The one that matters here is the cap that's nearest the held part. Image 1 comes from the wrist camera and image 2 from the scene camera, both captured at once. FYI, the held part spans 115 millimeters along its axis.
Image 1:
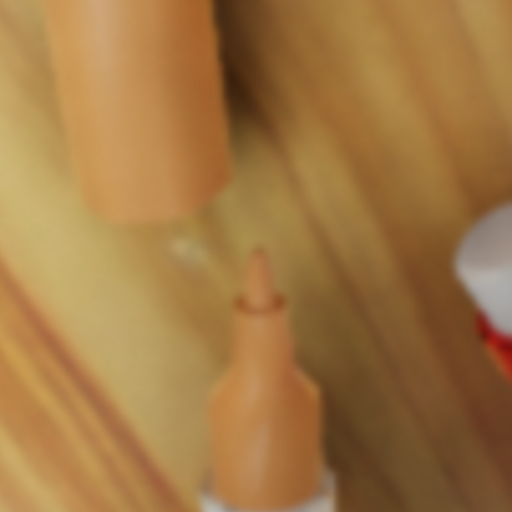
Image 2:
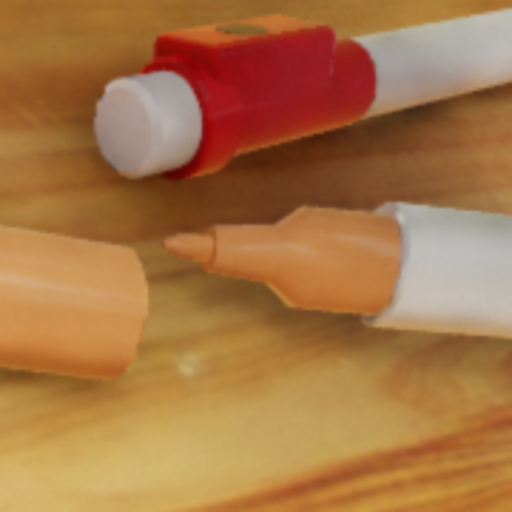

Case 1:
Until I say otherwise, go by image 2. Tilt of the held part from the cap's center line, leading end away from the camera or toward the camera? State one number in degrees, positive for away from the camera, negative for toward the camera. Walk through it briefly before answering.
Leading end at (162, 244)
30 mm back along its center line: (426, 269)
If it were straight, that would be at (402, 286)
The difference has a component of 21.9 px toward the camera
At about 5.51 px/mm, that's 21.9 / 5.51 = 4.0 mm
Its rear end leans asin(4.0 / 30) = 8° that way, so its leading end points away from the camera
So: +8
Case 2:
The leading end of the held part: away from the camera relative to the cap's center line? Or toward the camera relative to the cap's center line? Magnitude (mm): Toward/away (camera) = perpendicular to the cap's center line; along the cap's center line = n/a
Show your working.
Image 2: leading end at (162, 244), cap at (120, 315)
Image 1: leading end at (258, 250), cap at (156, 186)
Let g be the gap along the axis, d the offset away from image 2's camera, and s the offset downward in image 2
s ≈ -7.3 mm
In image 2 it looks 3.3 mm out along the axis: 0.91 g - 0.42 d - 0.01 s = 3.3
In image 1 it looks 7.5 mm across the axis (right is positive): 0.86 d - 0.51 s = 7.5
Solving: g = 5.6 mm, d = 4.4 mm
So: Away, 4.4 mm
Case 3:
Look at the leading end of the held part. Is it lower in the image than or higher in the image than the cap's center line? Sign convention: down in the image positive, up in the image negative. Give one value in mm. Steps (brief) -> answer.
Leading end at (162, 244), cap at (120, 315)
Gap along the axis ≈ 5.5 mm
Pushed straight in, it lands at (113, 235)
Its miss has a component of 77.3 px up in the image
Scale that way ≈ 10.63 px/mm
Offset = 77.3 / 10.63 = 7.3 mm
So: -7.3
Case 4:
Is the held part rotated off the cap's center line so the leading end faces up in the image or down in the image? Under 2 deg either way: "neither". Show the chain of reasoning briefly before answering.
Leading end at (162, 244)
30 mm back along its center line: (426, 269)
If it were straight, that would be at (402, 286)
The difference has a component of 19.5 px up in the image
At about 9.67 px/mm, that's 19.5 / 9.67 = 2.0 mm
Its rear end leans asin(2.0 / 30) = 4° that way, so its leading end points down in the image
So: Down
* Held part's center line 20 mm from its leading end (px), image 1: (265, 445)
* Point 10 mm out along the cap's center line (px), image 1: (172, 282)
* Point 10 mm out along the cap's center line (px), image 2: (209, 328)
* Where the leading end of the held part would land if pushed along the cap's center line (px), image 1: (252, 194)
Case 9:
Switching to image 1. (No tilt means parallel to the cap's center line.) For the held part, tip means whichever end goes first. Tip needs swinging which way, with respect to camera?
Toward the camera.
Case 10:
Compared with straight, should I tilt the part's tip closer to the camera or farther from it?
Closer to the camera.
